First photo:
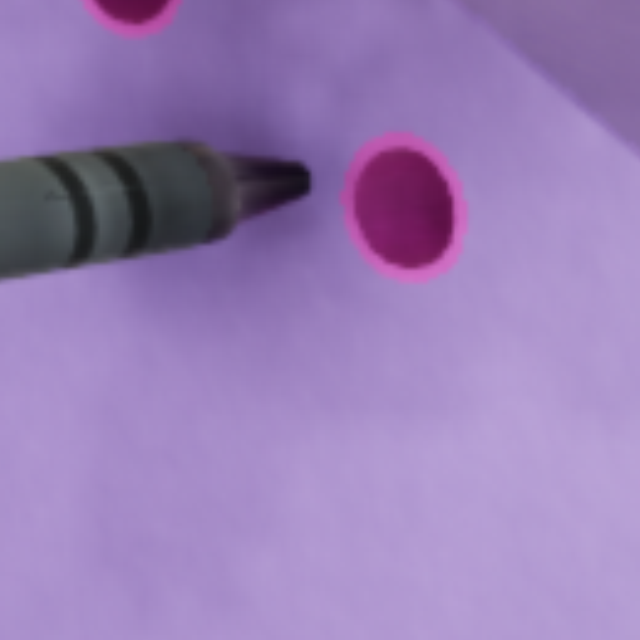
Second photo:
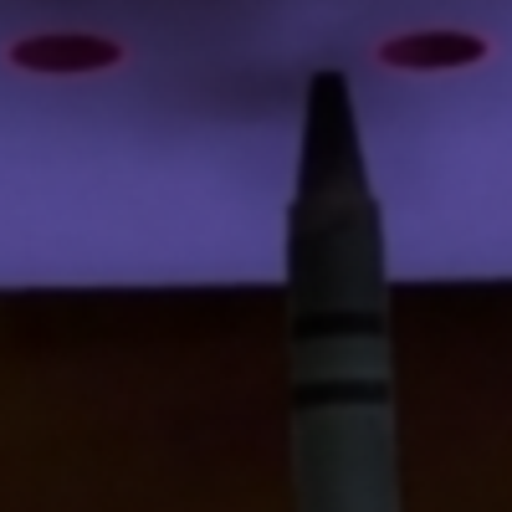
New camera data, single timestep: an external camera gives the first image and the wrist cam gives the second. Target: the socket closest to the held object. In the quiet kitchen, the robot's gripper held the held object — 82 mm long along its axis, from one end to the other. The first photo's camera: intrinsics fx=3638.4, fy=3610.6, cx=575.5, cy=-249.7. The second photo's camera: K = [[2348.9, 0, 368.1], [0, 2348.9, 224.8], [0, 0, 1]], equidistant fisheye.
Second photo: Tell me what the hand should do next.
Move the held object 8.9 mm right and 2.1 mm closer to the camera. Then slide it straight in.
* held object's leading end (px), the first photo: (301, 178)
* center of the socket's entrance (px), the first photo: (403, 209)
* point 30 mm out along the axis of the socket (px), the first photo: (138, 251)
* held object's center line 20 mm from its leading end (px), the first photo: (122, 207)
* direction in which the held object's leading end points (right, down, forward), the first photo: [0.55, 0.00, 0.83]
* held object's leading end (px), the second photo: (327, 69)
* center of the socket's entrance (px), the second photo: (432, 51)
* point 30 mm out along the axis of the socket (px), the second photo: (457, 401)
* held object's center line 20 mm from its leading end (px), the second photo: (337, 299)
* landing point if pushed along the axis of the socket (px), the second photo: (327, 67)
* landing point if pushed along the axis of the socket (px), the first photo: (303, 178)

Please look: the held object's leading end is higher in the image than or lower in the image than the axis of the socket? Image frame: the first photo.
higher

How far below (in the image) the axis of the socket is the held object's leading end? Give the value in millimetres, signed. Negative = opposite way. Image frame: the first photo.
-3.3

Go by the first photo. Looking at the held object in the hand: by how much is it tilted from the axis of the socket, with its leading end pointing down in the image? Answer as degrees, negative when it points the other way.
-0.7

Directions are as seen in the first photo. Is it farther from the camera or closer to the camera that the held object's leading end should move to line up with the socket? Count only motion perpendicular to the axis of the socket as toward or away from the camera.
closer

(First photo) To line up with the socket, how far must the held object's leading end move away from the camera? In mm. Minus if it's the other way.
-8.5
